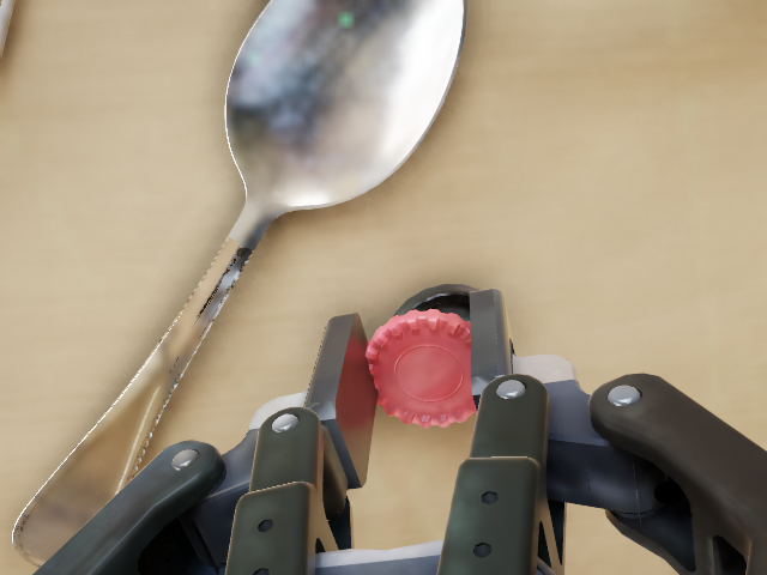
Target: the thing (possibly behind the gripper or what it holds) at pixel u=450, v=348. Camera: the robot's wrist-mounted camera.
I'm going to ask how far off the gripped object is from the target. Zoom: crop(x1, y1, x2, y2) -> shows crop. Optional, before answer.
crop(230, 140, 590, 500)
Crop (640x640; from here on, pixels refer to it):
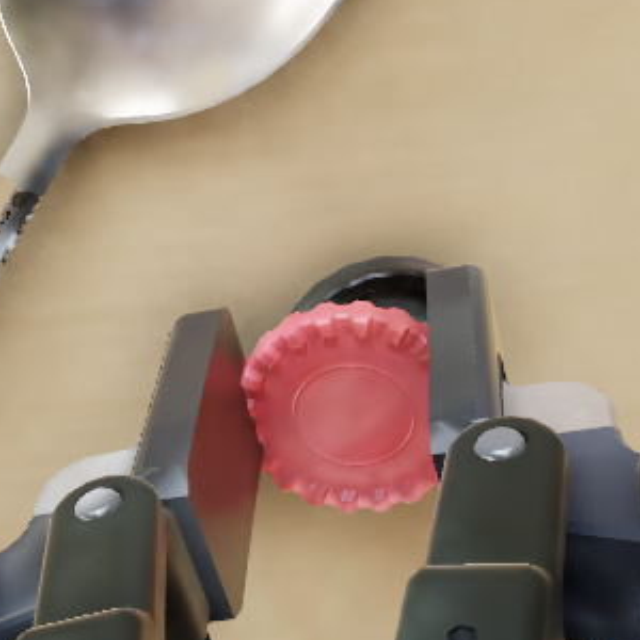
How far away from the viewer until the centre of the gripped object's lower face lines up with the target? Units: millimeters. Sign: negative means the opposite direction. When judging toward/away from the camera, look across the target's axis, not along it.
2.8
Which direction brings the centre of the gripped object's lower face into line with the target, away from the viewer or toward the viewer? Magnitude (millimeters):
Away, 2.8 mm
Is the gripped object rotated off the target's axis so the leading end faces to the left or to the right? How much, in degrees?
Right, 13°
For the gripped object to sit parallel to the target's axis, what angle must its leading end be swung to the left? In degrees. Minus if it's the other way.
13
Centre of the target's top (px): (391, 371)
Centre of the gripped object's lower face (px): (355, 398)
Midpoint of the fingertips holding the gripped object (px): (343, 350)
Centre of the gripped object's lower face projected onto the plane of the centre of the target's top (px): (346, 369)
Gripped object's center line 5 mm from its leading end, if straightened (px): (361, 419)
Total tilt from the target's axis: 13°
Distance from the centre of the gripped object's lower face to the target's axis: 6.7 mm
